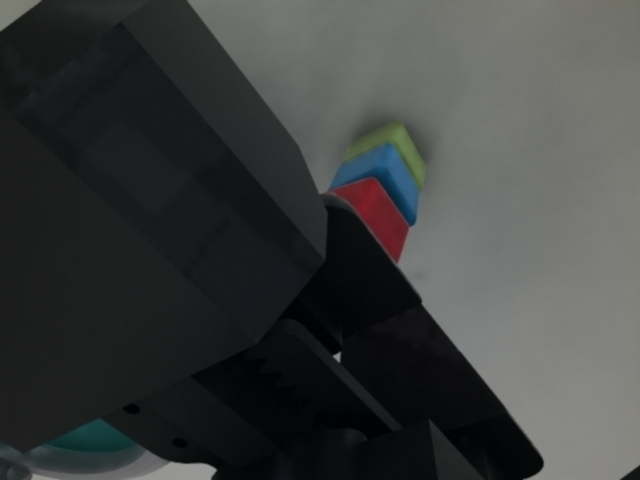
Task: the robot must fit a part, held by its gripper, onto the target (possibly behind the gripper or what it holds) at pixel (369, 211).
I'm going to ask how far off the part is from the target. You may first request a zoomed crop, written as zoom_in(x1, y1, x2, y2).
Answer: zoom_in(250, 50, 460, 260)
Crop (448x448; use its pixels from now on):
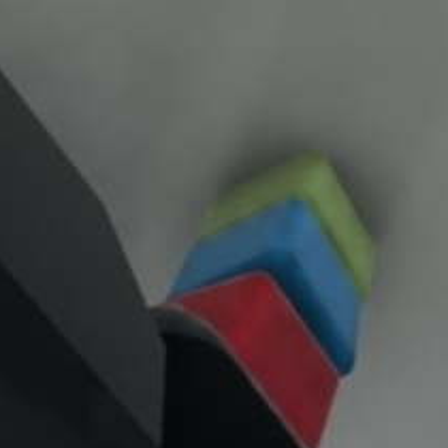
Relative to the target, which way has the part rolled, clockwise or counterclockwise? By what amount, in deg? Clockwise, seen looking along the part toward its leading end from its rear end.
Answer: Clockwise, 0.5 degrees
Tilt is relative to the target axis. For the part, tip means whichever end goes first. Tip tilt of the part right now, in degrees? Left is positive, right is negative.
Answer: -3.9°
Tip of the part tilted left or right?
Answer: Right
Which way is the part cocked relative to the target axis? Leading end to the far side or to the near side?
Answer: Near side
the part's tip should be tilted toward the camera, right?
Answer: no
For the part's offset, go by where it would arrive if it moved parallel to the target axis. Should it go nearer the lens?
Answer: No
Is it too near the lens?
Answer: Yes
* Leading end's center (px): (241, 340)
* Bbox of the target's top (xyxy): [156, 253, 354, 425]
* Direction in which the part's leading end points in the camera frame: [0.34, -0.71, 0.62]
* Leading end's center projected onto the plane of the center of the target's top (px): (249, 313)
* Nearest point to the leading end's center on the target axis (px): (246, 372)
